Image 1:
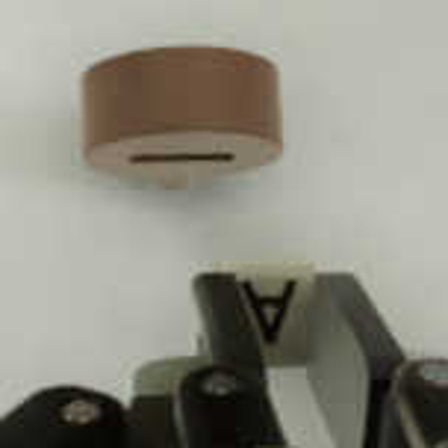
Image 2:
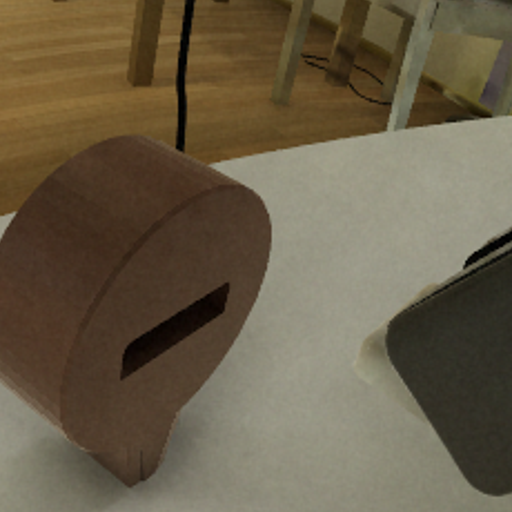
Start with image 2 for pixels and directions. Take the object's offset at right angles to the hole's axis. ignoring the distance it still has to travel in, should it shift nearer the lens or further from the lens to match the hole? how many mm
nearer the lens, 5 mm
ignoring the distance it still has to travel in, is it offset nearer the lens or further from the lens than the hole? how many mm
further from the lens, 5 mm
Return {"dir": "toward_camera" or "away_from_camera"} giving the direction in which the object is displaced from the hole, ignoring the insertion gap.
{"dir": "away_from_camera"}
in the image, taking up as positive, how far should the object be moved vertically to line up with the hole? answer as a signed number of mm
-15 mm
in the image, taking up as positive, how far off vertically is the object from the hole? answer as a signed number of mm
+15 mm
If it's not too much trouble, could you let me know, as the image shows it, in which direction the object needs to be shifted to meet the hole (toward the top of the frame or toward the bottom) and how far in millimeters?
Toward the bottom of the frame, 15 mm
